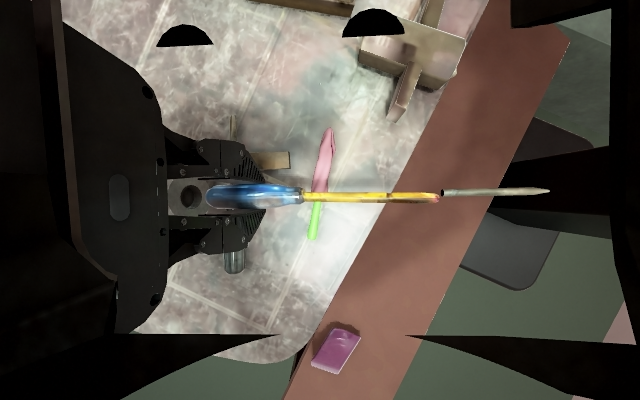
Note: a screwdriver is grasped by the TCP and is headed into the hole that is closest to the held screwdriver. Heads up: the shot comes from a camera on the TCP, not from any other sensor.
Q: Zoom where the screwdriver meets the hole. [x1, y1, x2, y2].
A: [120, 140, 290, 310]
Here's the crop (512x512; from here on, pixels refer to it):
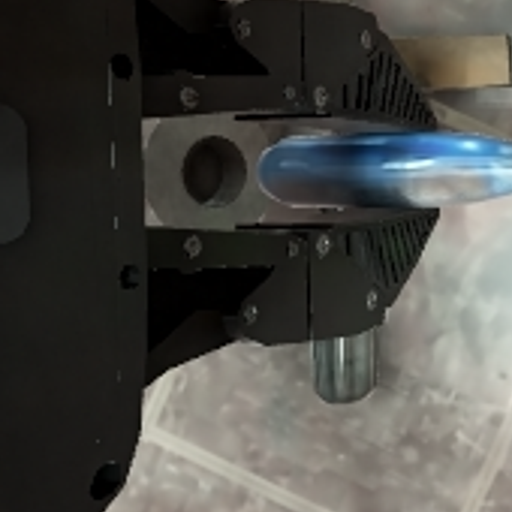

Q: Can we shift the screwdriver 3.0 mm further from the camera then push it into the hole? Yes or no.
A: No. Tilt the screwdriver's tail end 9.1 degrees nearer to the camera, pivoting on its leading end. Then make that move, and guide it straight in.
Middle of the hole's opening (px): (216, 171)
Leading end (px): (269, 172)
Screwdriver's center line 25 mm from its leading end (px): (339, 171)
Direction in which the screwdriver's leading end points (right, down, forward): [-0.99, 0.01, 0.13]
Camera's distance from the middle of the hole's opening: 25.1 cm
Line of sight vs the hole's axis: 41.1 degrees
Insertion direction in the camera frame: [-0.96, -0.01, 0.28]
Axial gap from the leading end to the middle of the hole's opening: 26.0 mm
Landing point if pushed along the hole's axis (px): (208, 171)
